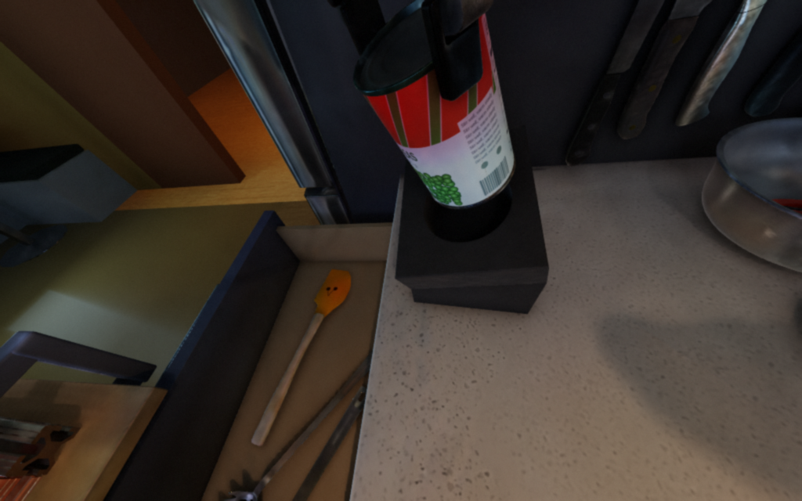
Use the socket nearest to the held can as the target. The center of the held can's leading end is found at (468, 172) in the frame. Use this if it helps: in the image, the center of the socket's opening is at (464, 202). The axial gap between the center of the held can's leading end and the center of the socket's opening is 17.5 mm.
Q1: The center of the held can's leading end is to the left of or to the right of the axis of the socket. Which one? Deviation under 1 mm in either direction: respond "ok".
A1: Right

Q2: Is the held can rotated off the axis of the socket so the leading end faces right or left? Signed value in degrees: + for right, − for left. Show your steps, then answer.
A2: Leading end at (468, 172)
50 mm back along its center line: (449, 127)
If it were straight, that would be at (454, 127)
The difference has a component of 4.6 px left
At about 1.49 px/mm, that's 4.6 / 1.49 = 3.1 mm
Its tail end leans asin(3.1 / 50) = 4° that way, so its leading end points right
=> +4

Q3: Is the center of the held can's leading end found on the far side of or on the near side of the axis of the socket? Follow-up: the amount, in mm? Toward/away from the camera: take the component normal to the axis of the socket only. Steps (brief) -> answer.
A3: Leading end at (468, 172), socket at (464, 202)
Gap along the axis ≈ 17.5 mm
Pushed straight in, it lands at (472, 184)
Its miss has a component of 13.7 px to the far side
Scale that way ≈ 0.86 px/mm
Offset = 13.7 / 0.86 = 15.9 mm
=> Far side, 15.9 mm
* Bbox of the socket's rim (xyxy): [423, 166, 512, 242]
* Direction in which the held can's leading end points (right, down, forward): [0.49, 0.40, 0.78]
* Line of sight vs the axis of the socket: 36 degrees
